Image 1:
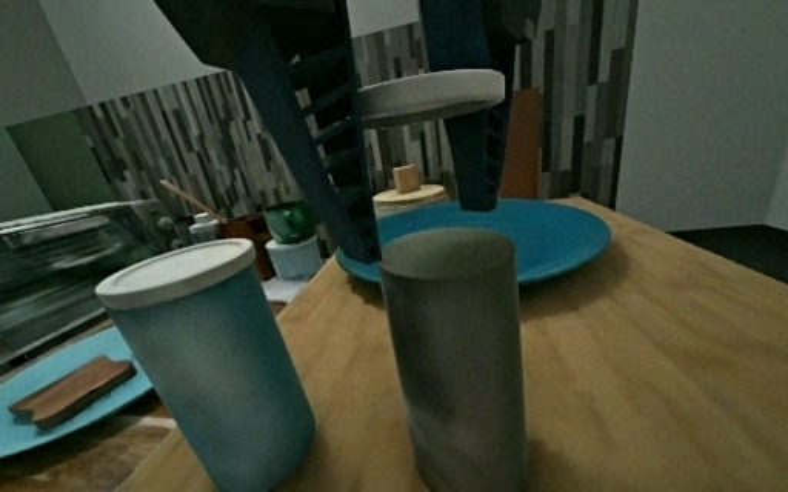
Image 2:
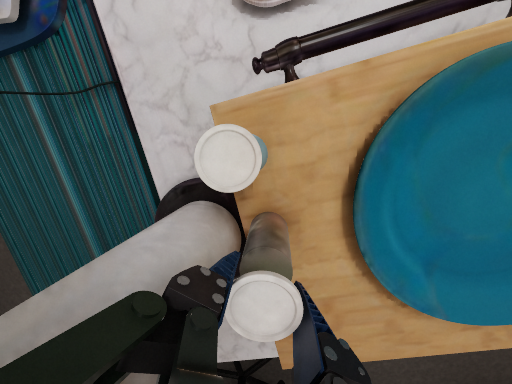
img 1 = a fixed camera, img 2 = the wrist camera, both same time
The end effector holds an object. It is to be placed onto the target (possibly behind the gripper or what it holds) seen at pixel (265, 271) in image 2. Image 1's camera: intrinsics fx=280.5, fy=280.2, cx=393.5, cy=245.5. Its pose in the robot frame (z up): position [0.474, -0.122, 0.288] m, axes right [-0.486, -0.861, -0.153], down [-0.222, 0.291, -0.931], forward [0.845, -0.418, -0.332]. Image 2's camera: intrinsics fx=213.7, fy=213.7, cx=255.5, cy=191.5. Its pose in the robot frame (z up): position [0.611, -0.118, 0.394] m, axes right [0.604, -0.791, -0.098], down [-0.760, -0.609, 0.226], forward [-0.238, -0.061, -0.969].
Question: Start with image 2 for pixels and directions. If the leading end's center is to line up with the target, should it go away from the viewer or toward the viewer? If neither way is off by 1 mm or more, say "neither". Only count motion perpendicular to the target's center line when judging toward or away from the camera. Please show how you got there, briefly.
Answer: Image 2: leading end at [263, 303], target at [265, 271]
Image 1: leading end at [415, 117], target at [442, 247]
Let g be the gap along the axis, d the offset away from image 2's camera, and s the offset to the right in image 2
s ≈ 0.2 mm
In image 2 it looks 16.4 mm out along the axis: 0.55 g + 0.83 d = 16.4
In image 1 it looks 33.2 mm out along the axis: 0.93 g - 0.12 d + 0.34 s = 33.2
Solving: g = 35.2 mm, d = -3.5 mm
=> away
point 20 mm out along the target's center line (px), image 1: [435, 176]
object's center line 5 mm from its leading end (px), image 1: [413, 95]
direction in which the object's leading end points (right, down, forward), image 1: [0.15, 0.94, 0.32]
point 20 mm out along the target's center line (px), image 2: [264, 290]
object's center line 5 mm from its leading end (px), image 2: [262, 310]
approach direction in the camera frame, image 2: [0.10, -0.23, 0.97]
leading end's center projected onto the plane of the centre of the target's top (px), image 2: [266, 267]
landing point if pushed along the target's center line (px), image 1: [430, 246]
